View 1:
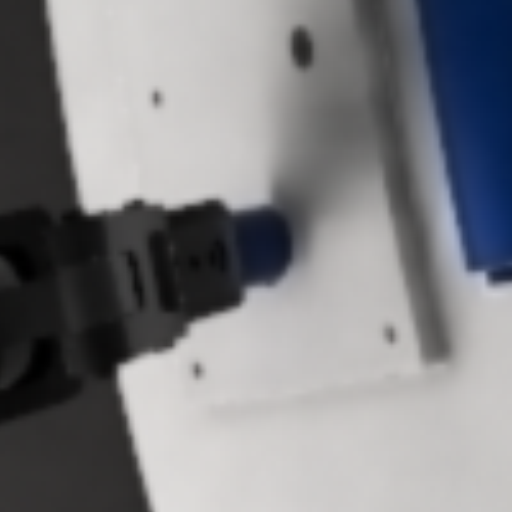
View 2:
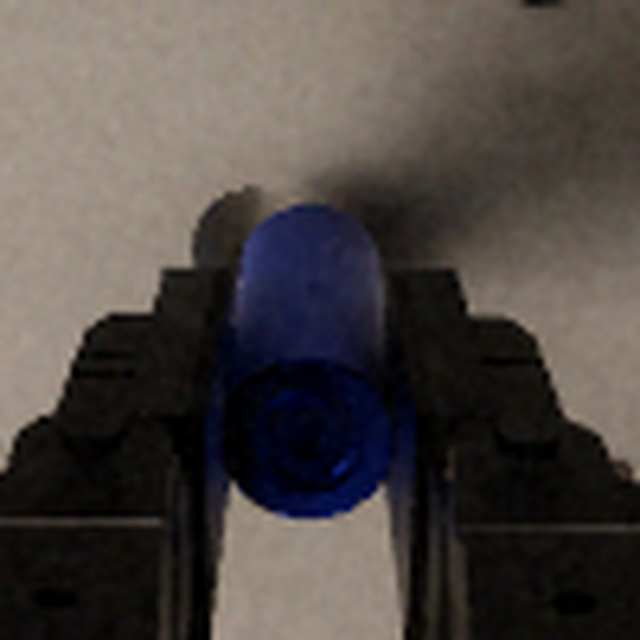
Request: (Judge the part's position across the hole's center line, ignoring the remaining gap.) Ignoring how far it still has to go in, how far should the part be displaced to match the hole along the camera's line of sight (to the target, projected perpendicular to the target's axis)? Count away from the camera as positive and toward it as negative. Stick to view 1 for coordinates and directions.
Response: +7.2 mm
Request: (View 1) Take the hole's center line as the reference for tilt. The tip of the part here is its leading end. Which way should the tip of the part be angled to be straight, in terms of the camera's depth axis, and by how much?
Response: Toward the camera, 15°
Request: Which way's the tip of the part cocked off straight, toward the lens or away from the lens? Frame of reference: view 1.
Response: Away
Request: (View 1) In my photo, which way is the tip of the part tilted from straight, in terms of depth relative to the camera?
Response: Away from the camera
